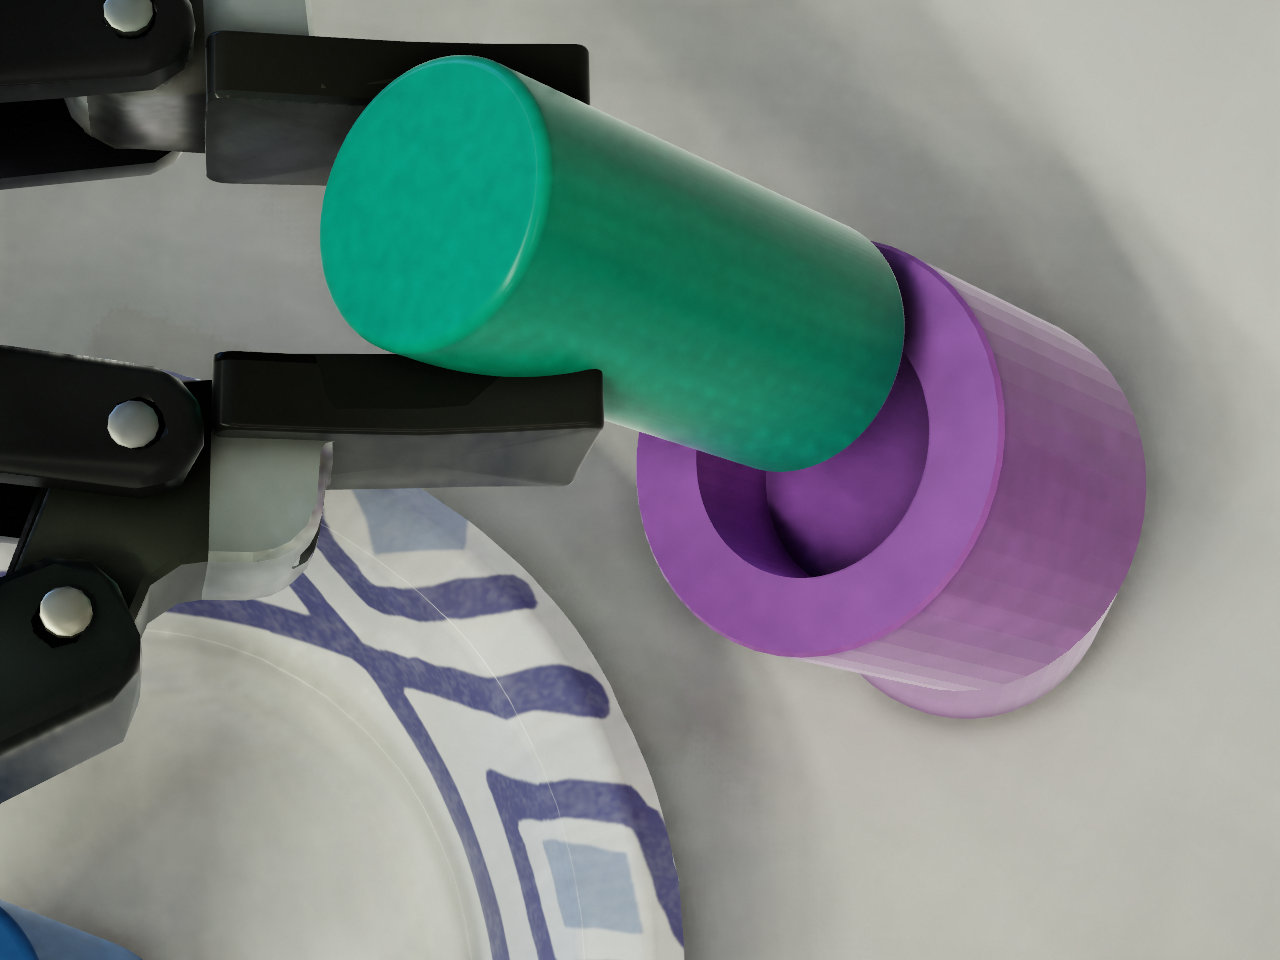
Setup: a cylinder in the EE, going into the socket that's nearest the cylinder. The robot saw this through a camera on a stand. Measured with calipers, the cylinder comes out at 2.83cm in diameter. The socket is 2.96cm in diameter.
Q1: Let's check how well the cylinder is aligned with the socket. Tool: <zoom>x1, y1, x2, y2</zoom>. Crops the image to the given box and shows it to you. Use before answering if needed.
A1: <zoom>260, 100, 1020, 860</zoom>
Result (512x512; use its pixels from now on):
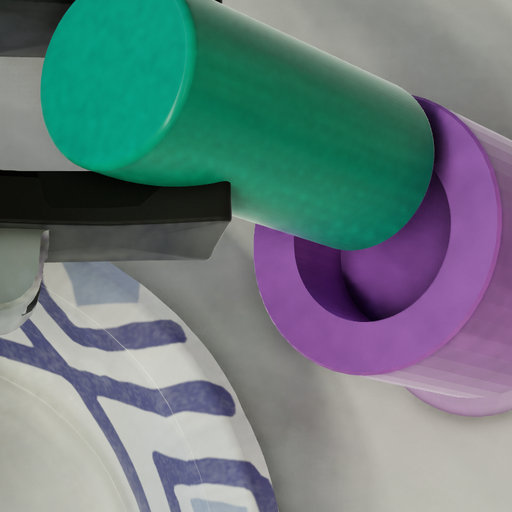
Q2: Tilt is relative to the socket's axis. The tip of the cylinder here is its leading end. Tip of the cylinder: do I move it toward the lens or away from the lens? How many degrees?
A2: Away from the lens, 4°
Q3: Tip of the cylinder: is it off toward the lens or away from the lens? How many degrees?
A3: Toward the lens, 4°
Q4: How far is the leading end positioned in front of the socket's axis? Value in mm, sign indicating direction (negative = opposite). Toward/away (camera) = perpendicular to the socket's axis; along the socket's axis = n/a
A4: -3.5
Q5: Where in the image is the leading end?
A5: [362, 166]
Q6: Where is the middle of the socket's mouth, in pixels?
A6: [370, 232]
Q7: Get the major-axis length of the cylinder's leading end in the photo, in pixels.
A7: 174 px
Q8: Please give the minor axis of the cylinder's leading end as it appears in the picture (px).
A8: 138 px
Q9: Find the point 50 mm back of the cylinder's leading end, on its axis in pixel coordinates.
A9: [162, 87]
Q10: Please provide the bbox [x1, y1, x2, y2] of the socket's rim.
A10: [293, 143, 450, 321]
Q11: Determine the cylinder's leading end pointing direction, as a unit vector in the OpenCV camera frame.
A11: [0.61, 0.18, 0.77]
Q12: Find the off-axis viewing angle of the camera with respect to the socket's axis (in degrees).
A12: 32°
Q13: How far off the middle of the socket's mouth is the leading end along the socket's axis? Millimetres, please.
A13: 3.6 mm
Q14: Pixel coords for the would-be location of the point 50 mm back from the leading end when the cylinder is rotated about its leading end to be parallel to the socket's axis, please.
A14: [179, 92]
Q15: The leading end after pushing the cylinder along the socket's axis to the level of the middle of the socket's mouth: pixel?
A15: [373, 170]
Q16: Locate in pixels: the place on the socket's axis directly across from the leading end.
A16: [358, 228]
